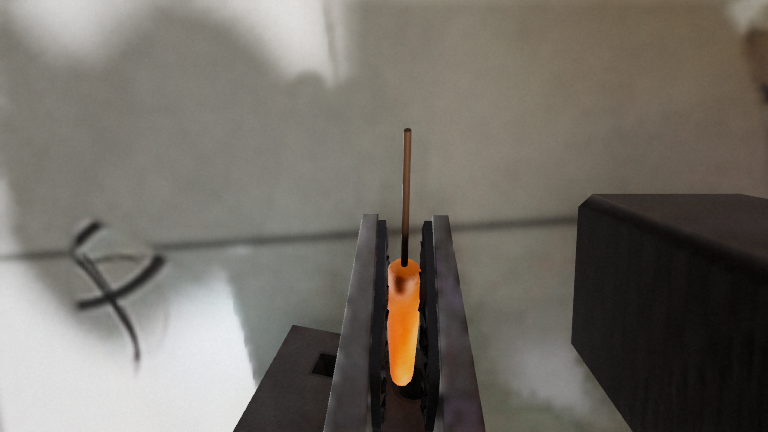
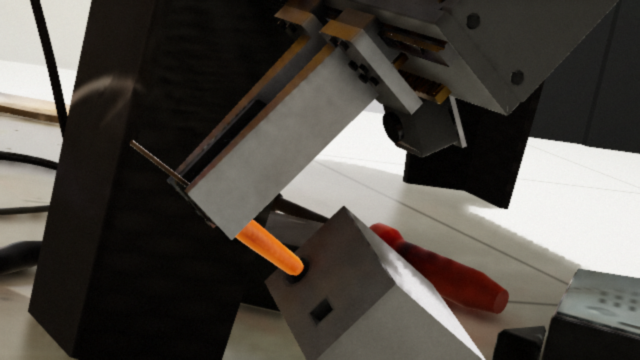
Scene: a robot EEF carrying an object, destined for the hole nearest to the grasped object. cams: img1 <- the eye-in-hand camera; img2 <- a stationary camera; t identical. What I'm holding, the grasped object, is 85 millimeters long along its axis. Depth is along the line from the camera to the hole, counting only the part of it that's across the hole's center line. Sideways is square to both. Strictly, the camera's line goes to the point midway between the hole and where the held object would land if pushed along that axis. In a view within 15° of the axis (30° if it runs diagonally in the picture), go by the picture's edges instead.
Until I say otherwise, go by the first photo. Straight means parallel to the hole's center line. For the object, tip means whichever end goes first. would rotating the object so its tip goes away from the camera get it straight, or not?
yes

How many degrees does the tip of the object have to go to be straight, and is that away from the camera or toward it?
1.7°, away from the camera

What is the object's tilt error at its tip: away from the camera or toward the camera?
The tip is off by 1.7° toward the camera.

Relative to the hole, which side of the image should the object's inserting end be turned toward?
Right

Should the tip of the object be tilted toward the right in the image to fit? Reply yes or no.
yes

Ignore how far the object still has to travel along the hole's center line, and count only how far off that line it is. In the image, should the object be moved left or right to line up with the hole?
Right

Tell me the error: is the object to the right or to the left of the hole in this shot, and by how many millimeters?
To the left, 4.0 millimeters

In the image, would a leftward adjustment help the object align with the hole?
No
